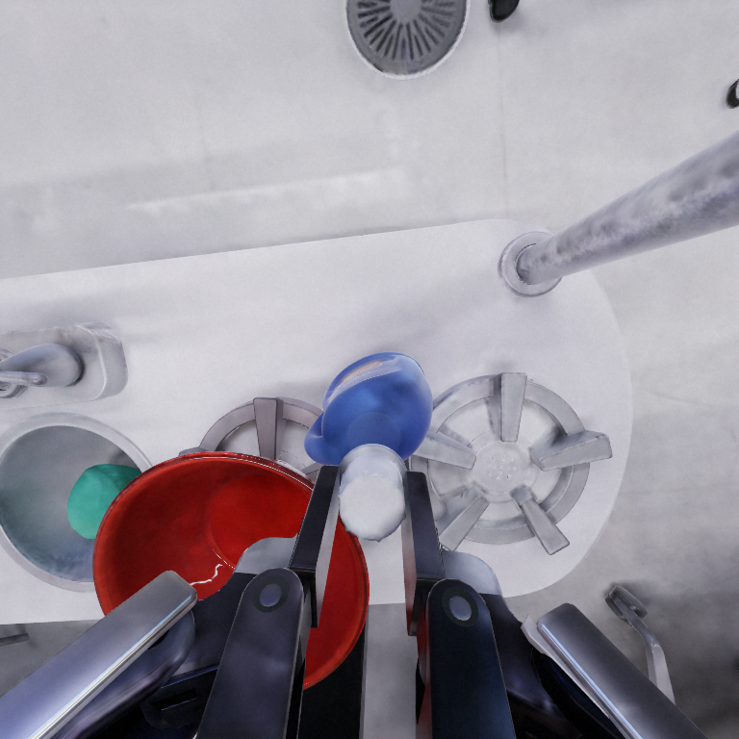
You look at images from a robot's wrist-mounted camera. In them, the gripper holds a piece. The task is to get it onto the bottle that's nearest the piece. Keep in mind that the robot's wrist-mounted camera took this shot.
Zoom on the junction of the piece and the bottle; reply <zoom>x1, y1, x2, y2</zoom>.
<zoom>260, 370, 480, 590</zoom>
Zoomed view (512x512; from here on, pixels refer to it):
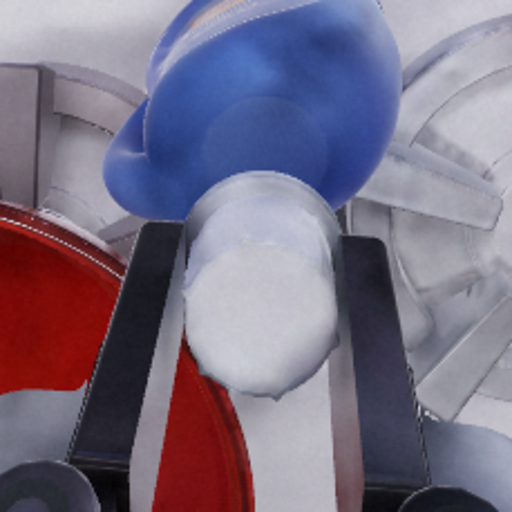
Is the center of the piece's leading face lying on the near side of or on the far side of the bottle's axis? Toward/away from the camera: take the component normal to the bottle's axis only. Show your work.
Leading end at (261, 253), bottle at (262, 157)
Gap along the axis ≈ 17.8 mm
Pushed straight on, it lands at (264, 203)
Its miss has a component of 45.5 px to the far side
Scale that way ≈ 5.24 px/mm
Offset = 45.5 / 5.24 = 8.7 mm
So: Far side
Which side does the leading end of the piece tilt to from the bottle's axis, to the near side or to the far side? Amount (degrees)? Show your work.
Leading end at (261, 253)
20 mm back along its center line: (261, 307)
If it were straight, that would be at (256, 333)
The difference has a component of 25.3 px to the near side
At about 7.19 px/mm, that's 25.3 / 7.19 = 3.5 mm
Its rear end leans asin(3.5 / 20) = 10° that way, so its leading end points to the far side
So: Far side, 10°
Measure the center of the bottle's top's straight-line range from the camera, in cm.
12.8 cm
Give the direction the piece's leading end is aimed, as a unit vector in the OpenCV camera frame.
[0.01, 0.03, 1.00]
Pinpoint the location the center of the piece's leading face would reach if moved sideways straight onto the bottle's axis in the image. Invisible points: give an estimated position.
(259, 200)
